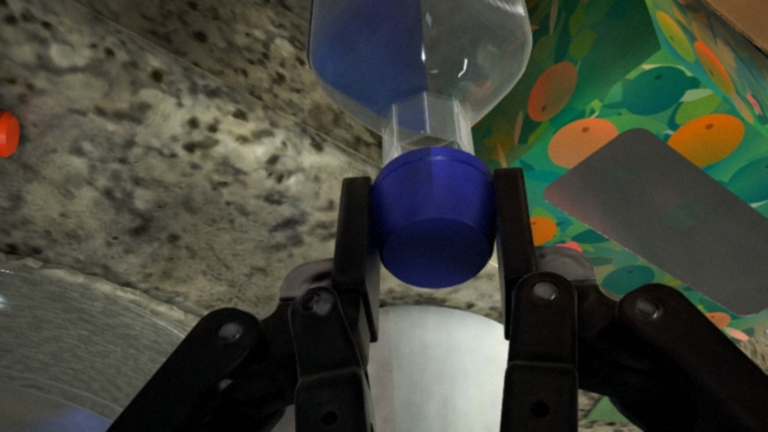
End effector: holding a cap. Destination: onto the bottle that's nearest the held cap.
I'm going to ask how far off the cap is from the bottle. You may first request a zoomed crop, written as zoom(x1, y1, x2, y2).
zoom(260, 0, 580, 320)
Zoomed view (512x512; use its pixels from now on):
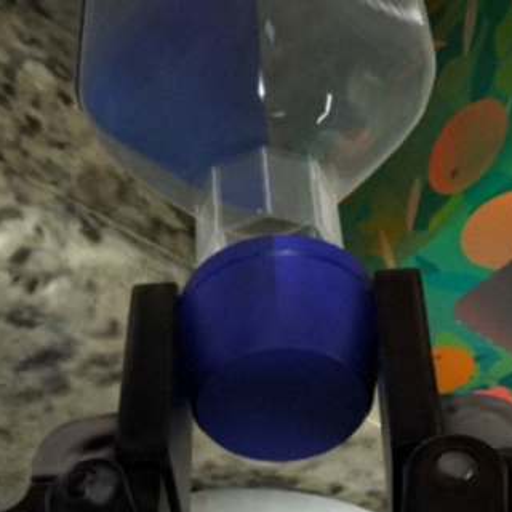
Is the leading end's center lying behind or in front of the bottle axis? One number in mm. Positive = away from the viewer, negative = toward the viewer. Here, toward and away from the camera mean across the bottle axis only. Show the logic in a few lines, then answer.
Leading end at (277, 306), bottle at (270, 265)
Gap along the axis ≈ 19.4 mm
Pushed straight on, it lands at (270, 223)
Its miss has a component of 41.6 px toward the viewer
Scale that way ≈ 4.14 px/mm
Offset = 41.6 / 4.14 = 10.0 mm
Final answer: -10.0
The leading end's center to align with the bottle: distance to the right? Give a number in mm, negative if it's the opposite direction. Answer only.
-0.7
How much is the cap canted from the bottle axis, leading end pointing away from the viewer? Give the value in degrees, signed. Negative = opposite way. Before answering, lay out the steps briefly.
If it were straight, the cap would be seen about 47° from end-on
It's seen about 43° from end-on
Its back end leans 47 - 43 = 4° toward the viewer, so its leading end points away from the viewer
Final answer: 4
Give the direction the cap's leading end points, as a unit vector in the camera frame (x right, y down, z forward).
[0.02, -0.71, 0.71]
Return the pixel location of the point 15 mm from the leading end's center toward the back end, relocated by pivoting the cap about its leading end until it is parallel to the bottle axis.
(284, 379)
